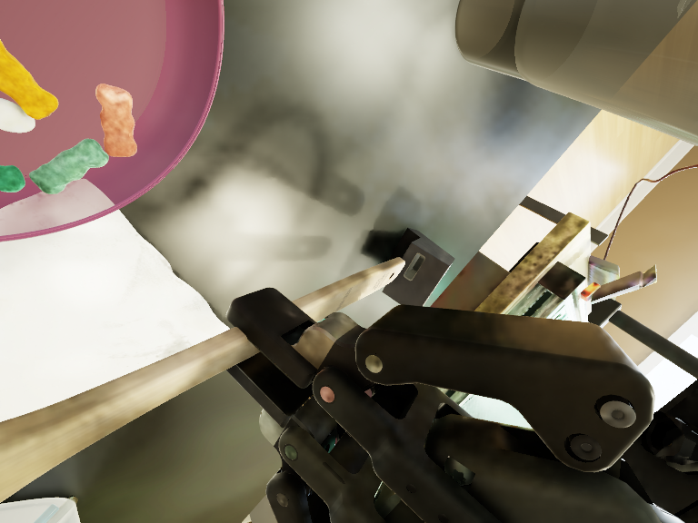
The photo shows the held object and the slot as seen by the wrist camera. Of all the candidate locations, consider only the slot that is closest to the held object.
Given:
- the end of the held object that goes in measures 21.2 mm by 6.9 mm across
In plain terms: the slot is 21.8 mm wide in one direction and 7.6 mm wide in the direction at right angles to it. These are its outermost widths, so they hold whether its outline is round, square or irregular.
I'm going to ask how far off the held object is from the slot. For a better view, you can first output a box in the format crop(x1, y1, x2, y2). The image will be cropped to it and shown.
crop(360, 220, 470, 330)
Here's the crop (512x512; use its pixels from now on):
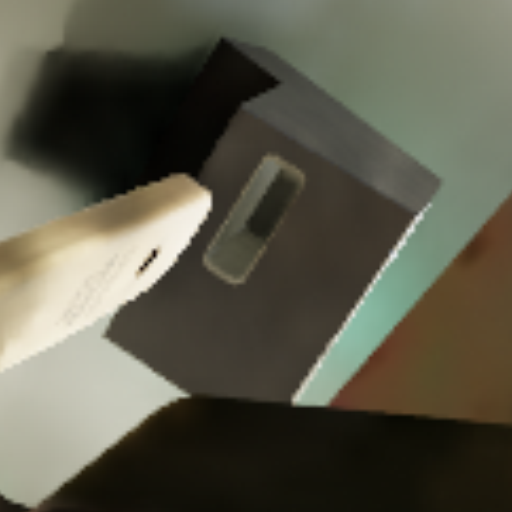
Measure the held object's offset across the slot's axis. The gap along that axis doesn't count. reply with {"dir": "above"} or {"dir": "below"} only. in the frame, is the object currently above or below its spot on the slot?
{"dir": "above"}
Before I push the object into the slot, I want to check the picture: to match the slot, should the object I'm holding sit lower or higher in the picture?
lower
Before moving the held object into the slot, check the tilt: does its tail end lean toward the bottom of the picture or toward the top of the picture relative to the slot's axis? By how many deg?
0.6 degrees up
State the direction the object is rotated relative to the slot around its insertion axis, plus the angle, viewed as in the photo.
clockwise, 3.3°
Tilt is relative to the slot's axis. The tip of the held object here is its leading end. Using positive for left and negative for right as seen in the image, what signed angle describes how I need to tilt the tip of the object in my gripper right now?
3.9°
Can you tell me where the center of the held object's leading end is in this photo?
(177, 224)
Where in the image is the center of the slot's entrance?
(253, 220)
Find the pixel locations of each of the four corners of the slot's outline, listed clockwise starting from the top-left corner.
(266, 157), (304, 180), (240, 282), (204, 259)
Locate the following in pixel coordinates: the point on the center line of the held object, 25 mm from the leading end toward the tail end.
(120, 253)
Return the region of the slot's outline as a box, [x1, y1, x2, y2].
[204, 157, 304, 282]
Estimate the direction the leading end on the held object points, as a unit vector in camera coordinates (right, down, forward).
[0.47, -0.16, 0.87]
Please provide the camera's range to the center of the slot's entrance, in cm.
26.4 cm
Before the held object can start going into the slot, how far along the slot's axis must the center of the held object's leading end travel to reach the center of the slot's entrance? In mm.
20.4 mm
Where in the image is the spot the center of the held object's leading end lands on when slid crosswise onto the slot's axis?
(224, 244)
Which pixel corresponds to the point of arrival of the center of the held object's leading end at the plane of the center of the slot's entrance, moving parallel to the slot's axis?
(208, 202)
